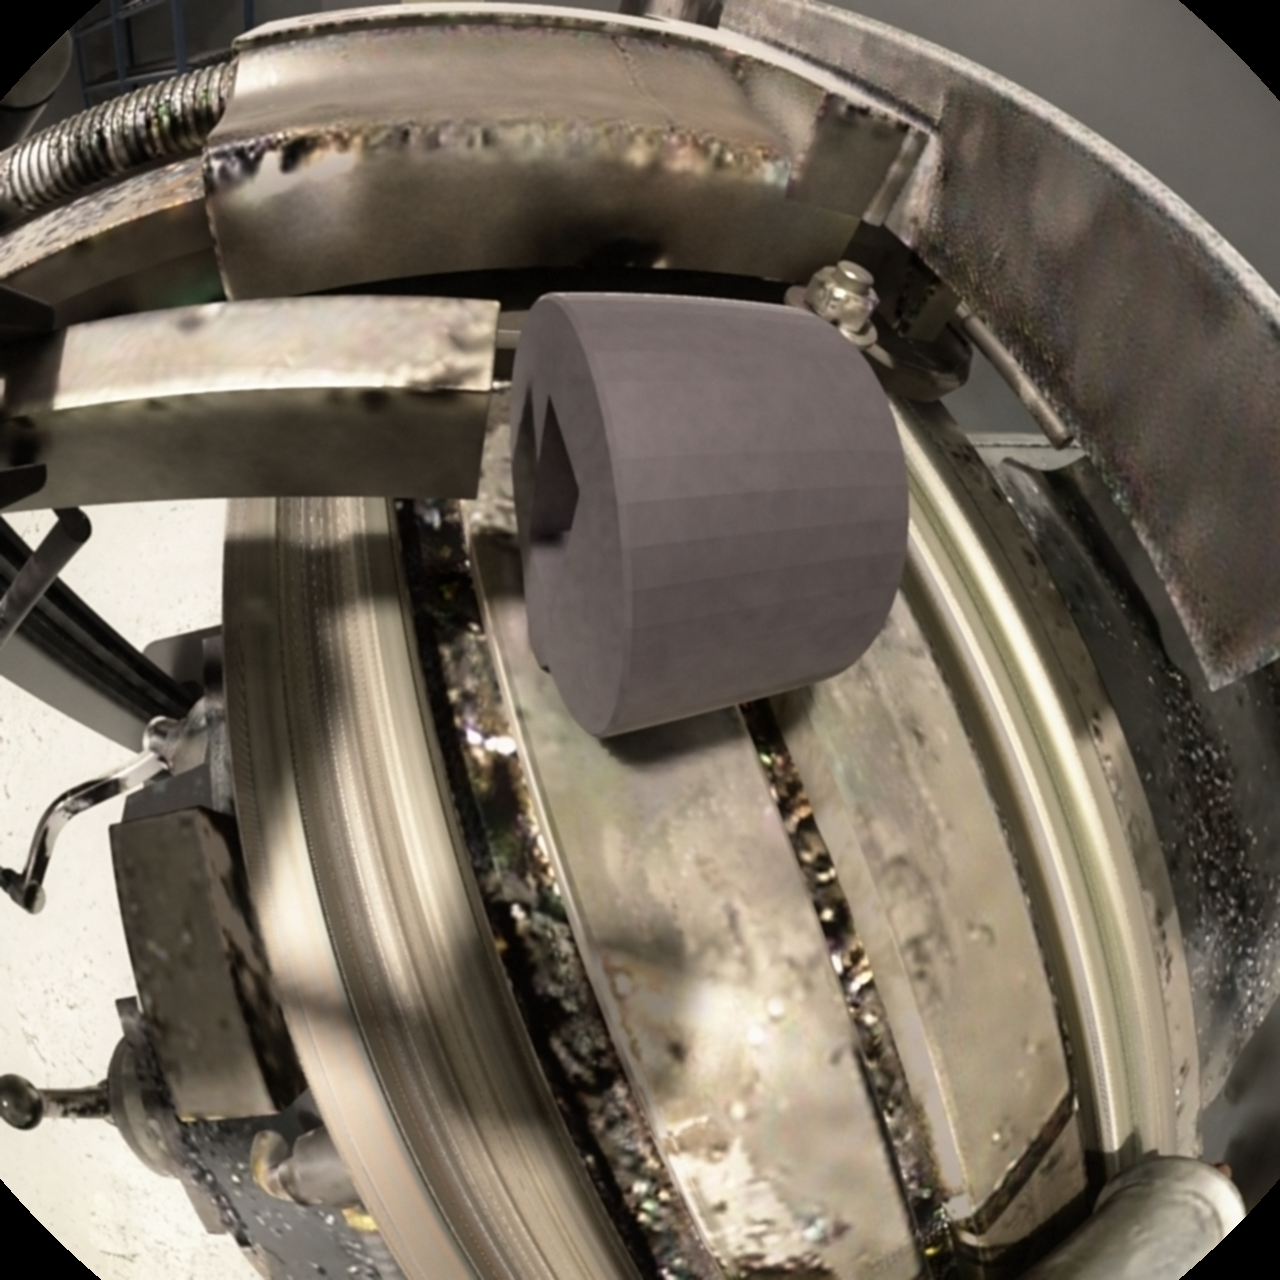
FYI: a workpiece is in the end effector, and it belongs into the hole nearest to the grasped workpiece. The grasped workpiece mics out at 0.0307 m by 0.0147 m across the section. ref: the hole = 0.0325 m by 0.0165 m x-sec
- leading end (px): (486, 410)
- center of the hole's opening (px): (548, 519)
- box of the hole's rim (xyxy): [528, 391, 580, 622]
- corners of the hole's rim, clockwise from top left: (548, 391), (580, 492), (550, 622), (528, 536)
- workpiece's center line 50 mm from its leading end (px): (163, 414)
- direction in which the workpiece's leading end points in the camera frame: [0.95, 0.01, 0.31]
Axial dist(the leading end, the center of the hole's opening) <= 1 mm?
no
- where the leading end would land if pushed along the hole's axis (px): (532, 406)
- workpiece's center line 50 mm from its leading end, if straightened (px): (153, 474)
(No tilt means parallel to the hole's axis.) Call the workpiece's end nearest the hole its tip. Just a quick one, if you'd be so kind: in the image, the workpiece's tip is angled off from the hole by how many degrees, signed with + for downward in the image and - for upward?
+10°
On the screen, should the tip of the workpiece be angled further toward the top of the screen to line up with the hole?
Yes
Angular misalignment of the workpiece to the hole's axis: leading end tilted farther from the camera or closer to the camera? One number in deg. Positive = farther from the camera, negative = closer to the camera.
-4
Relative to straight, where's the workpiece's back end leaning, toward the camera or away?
It's leaning away from the camera.
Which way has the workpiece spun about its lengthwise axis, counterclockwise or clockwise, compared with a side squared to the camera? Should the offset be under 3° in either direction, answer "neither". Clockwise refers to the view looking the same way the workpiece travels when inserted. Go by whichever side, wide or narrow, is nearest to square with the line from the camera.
counterclockwise
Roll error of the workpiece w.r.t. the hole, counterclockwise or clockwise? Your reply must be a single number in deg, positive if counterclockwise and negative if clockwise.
-14
